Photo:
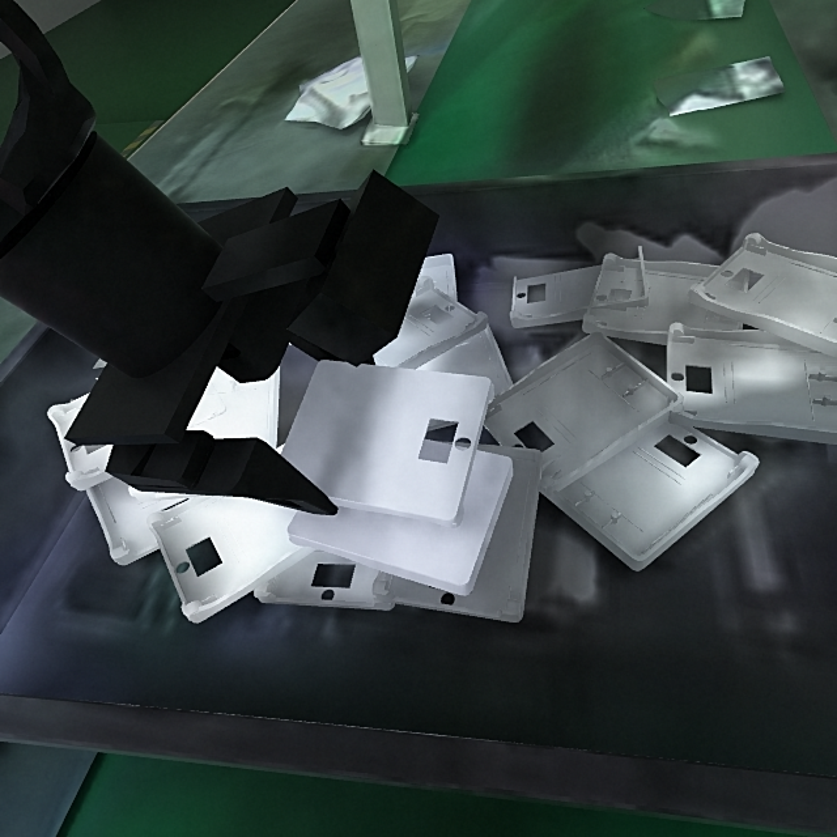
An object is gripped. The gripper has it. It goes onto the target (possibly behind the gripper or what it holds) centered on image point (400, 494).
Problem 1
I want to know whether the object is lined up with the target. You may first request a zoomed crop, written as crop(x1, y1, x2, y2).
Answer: crop(250, 310, 620, 680)
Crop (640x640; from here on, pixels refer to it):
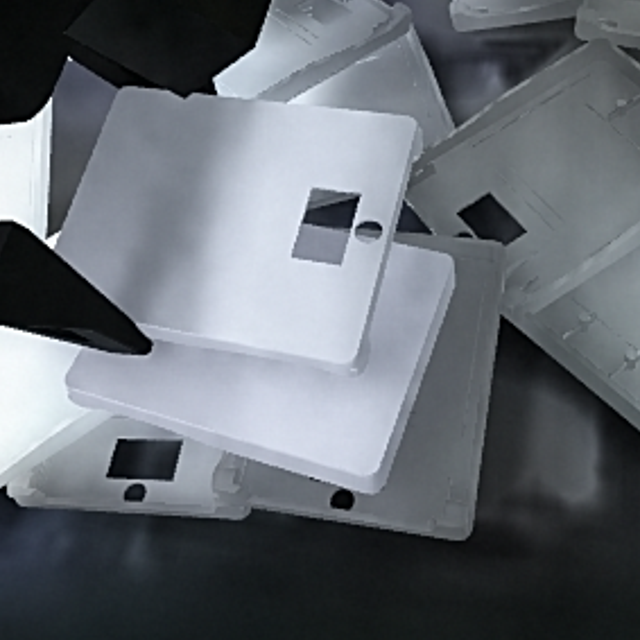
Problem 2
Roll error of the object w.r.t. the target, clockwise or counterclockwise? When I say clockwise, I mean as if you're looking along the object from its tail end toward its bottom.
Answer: Counterclockwise
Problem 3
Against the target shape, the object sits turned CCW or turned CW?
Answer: CCW
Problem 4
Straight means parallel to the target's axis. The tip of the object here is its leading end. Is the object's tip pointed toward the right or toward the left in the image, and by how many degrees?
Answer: Toward the right, 8°
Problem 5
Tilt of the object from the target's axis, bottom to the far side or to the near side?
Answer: Far side
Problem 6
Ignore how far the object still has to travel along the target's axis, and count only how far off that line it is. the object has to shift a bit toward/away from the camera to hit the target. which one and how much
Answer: toward, 18 mm
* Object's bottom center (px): (235, 227)
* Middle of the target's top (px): (260, 319)
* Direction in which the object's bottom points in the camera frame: [0.24, 0.48, 0.84]
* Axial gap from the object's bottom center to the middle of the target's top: 17 mm
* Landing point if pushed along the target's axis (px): (247, 267)
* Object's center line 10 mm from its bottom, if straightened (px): (228, 202)
